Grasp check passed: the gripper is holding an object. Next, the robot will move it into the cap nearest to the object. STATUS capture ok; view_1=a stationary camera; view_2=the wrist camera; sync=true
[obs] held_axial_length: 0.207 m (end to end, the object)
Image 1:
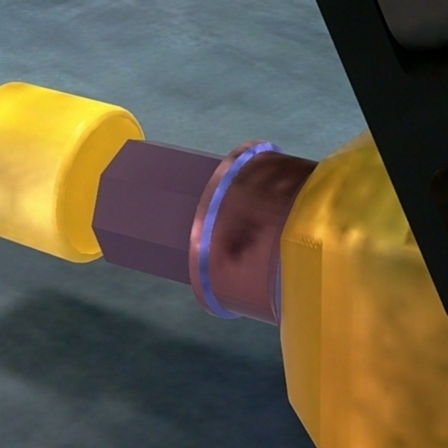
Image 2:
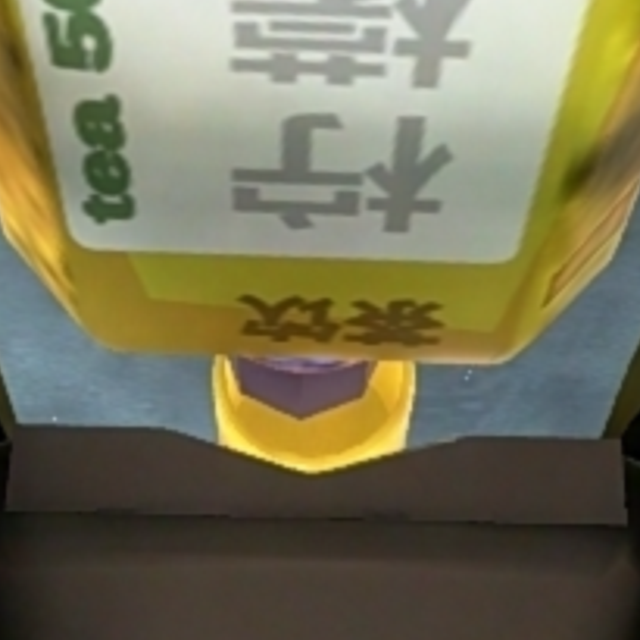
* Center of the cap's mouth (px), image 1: [104, 186]
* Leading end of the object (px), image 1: [130, 200]
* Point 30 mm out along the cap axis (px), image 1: [246, 228]
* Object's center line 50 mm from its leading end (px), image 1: [377, 266]
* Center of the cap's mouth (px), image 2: [314, 367]
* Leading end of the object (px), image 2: [303, 336]
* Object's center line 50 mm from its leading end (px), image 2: [312, 137]
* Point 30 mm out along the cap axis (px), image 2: [317, 255]
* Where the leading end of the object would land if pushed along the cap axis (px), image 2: [303, 351]
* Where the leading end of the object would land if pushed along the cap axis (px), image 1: [110, 194]
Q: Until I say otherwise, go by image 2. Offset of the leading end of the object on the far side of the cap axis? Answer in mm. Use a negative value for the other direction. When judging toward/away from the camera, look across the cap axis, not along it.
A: +2.4
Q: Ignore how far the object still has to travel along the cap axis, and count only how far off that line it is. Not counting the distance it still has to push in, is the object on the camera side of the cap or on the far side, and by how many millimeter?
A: On the far side, 2.4 mm.
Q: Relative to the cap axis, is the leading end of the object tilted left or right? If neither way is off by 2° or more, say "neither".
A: neither
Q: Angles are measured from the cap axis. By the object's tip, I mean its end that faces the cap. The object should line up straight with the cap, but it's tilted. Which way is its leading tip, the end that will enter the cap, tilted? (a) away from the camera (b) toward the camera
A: a
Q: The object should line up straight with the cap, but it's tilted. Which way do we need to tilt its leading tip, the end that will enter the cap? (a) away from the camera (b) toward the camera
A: b
